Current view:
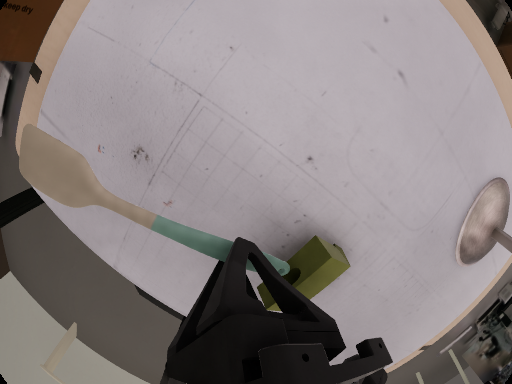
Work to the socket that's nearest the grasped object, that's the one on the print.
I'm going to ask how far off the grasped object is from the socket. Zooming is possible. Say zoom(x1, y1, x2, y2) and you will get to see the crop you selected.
zoom(250, 210, 350, 310)
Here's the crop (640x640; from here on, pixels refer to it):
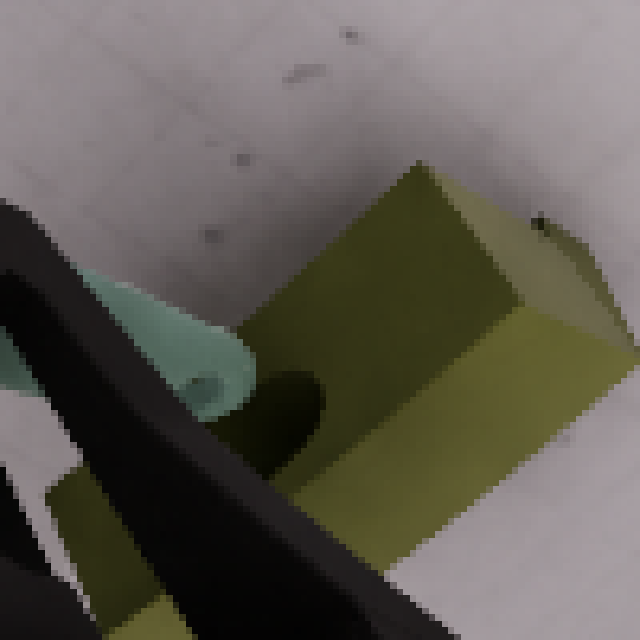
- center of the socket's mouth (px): [255, 436]
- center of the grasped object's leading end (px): [244, 392]
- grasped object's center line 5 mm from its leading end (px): [215, 383]
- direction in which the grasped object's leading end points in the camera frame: [0.80, 0.42, 0.42]
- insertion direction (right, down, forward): [0.68, 0.43, 0.59]
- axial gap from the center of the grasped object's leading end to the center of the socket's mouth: 9.8 mm
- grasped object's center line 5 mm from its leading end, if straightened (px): [220, 385]
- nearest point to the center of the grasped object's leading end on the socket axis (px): [210, 425]
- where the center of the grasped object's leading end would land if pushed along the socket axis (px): [288, 405]
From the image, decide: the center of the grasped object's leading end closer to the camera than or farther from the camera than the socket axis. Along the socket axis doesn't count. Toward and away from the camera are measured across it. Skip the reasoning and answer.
closer
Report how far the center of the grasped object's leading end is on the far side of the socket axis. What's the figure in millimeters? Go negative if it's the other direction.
-3.7
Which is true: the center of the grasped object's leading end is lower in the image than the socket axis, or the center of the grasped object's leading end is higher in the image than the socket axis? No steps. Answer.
higher
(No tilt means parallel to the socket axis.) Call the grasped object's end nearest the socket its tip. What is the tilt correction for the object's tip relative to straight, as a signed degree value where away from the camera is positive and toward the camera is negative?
+12°
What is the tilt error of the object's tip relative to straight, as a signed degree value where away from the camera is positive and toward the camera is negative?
-12°
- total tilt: 12°
